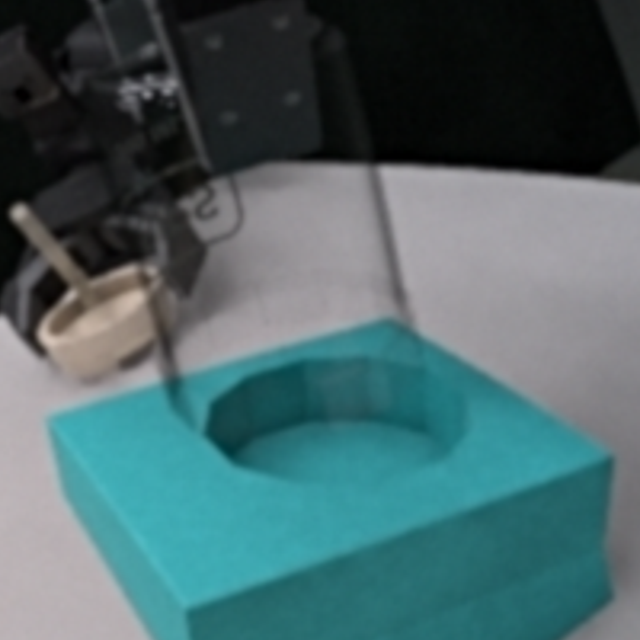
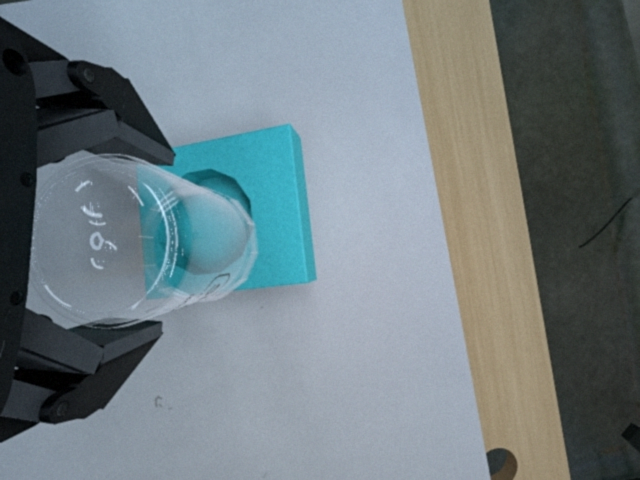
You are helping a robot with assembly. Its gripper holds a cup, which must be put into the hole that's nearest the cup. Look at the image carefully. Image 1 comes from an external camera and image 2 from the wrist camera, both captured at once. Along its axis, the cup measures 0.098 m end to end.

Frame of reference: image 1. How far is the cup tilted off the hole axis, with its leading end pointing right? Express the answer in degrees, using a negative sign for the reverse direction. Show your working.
Leading end at (296, 374)
50 mm back along its center line: (254, 214)
If it were straight, that would be at (277, 209)
The difference has a component of 23.5 px left
At about 3.69 px/mm, that's 23.5 / 3.69 = 6.4 mm
Its tail end leans asin(6.4 / 50) = 7° that way, so its leading end points right
Answer: +7
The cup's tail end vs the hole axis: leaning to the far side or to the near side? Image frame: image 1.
near side
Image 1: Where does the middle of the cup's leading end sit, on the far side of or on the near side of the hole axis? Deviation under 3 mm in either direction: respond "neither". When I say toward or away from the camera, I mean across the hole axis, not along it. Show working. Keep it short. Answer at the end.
Image 1: leading end at (296, 374), hole at (337, 413)
Image 2: leading end at (204, 245), hole at (203, 221)
Let g be the gap along the axis, d the offset away from image 1's camera, and s the offset to the right in image 1
s ≈ -10.9 mm
In image 1 it looks 11.5 mm out along the axis: 0.89 g + 0.46 d + 0.01 s = 11.5
In image 2 it looks 15.8 mm across the axis (down is positive): 0.98 d - 0.19 s = 15.8
Solving: g = 5.8 mm, d = 14.0 mm
Answer: far side
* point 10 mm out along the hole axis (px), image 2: (195, 220)
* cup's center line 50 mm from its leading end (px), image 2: (165, 243)
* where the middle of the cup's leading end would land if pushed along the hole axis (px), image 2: (209, 245)
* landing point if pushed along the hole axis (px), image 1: (298, 393)
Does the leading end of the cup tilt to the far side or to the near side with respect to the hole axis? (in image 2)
far side
